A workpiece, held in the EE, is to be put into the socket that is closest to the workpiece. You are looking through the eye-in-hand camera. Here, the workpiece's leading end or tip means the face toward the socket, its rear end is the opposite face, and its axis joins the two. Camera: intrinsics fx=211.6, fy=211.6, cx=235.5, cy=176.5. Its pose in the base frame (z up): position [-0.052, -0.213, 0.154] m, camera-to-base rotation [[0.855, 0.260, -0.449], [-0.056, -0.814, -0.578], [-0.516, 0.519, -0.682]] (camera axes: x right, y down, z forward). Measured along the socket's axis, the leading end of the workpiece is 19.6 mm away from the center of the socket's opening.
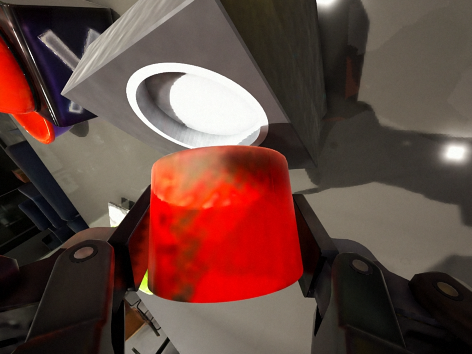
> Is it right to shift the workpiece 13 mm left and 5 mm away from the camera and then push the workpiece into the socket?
Not yet. Tilt the workpiece's rear end 17° left and 7° toward the camera, pivoting on its leading end. Then make that move, and slide it straight in.

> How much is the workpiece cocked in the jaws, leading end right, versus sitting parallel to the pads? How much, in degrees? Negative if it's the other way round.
-8

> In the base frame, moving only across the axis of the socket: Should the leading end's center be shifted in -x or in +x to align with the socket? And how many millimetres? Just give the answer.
-x, 13 mm

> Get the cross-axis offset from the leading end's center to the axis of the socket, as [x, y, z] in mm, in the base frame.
[-13.5, 0.9, 4.6]

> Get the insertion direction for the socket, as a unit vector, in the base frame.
[-0.24, 0.54, -0.80]
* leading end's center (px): (220,163)
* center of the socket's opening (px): (199,121)
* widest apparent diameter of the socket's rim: 130 px
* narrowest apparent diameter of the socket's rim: 70 px
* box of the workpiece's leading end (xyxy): [153, 142, 284, 175]
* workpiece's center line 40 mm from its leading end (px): (227,264)
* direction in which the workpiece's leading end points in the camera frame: [-0.08, -0.98, 0.16]
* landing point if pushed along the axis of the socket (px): (229,124)
